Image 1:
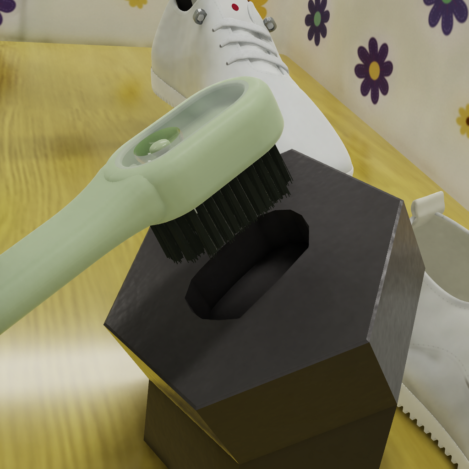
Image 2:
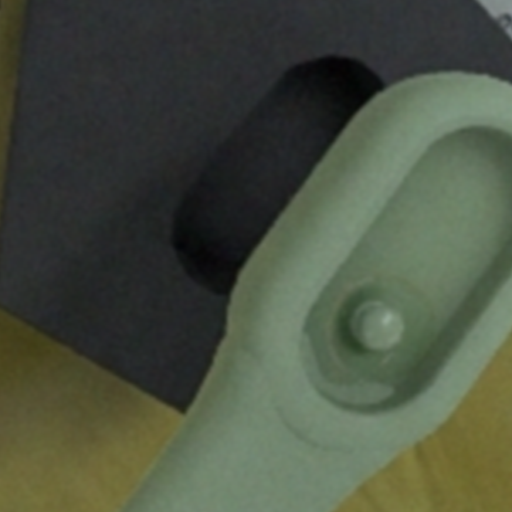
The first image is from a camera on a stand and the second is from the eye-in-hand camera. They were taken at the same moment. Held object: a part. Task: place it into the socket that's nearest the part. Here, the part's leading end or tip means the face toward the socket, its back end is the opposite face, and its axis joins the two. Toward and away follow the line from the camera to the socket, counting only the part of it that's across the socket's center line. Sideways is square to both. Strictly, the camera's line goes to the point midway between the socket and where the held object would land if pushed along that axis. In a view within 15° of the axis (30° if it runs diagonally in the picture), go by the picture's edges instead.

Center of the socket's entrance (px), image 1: (248, 263)
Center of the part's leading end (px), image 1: (231, 218)
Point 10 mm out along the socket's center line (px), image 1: (239, 246)
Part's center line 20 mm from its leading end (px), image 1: (208, 173)
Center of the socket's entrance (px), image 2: (289, 181)
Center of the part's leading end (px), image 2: (354, 234)
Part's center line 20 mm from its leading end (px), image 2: (385, 251)
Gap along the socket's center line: 27.7 mm
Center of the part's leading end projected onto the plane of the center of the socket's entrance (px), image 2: (306, 188)
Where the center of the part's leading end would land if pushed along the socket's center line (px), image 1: (258, 265)

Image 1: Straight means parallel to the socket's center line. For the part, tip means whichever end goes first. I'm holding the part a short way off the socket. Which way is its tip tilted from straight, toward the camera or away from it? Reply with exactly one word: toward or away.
toward

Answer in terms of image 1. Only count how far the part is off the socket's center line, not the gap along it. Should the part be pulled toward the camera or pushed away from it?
pushed

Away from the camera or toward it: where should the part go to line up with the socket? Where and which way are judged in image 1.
Away from it
